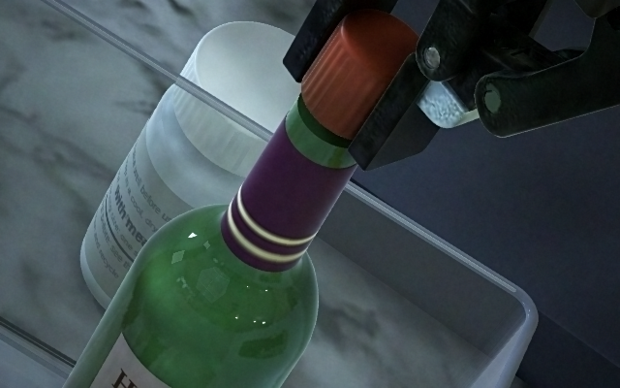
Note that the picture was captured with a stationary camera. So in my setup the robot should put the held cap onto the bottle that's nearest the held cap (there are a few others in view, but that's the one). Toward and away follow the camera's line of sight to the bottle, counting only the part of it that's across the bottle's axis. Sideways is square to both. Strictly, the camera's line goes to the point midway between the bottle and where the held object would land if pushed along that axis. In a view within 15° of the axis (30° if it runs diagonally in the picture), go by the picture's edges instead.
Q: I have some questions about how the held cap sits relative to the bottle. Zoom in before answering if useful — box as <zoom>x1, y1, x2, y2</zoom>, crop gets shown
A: <zoom>270, 0, 430, 160</zoom>
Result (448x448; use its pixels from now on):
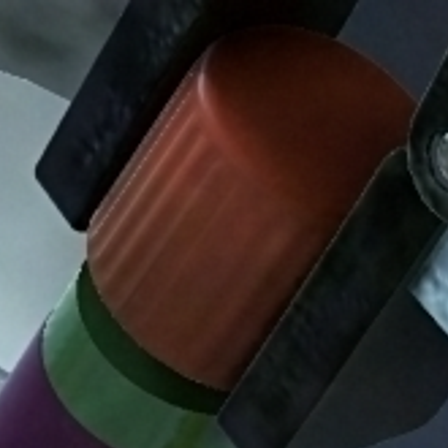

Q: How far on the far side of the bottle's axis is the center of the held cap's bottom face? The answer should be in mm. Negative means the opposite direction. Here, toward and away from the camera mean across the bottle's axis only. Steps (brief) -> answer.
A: Leading end at x=210, y=290, bottle at x=187, y=322
Gap along the axis ≈ 2.7 mm
Pushed straight on, it lands at x=198, y=310
Its miss has a component of 15.3 px further from the camera
Scale that way ≈ 7.78 px/mm
Offset = 15.3 / 7.78 = 2.0 mm
=> 2.0

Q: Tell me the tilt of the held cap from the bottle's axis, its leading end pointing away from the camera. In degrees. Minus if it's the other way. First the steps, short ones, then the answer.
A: If it were straight, the held cap would be seen about 49° from end-on
It's seen about 51° from end-on
Its top leans 51 - 49 = 2° further from the camera, so its leading end points nearer to the camera
=> -2

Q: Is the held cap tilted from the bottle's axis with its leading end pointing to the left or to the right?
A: left
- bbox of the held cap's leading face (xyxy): [84, 184, 335, 398]
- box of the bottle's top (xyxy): [76, 229, 297, 415]
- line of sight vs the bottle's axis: 48°
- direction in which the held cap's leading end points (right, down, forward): [-0.43, 0.62, 0.66]
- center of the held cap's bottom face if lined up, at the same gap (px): x=200, y=302
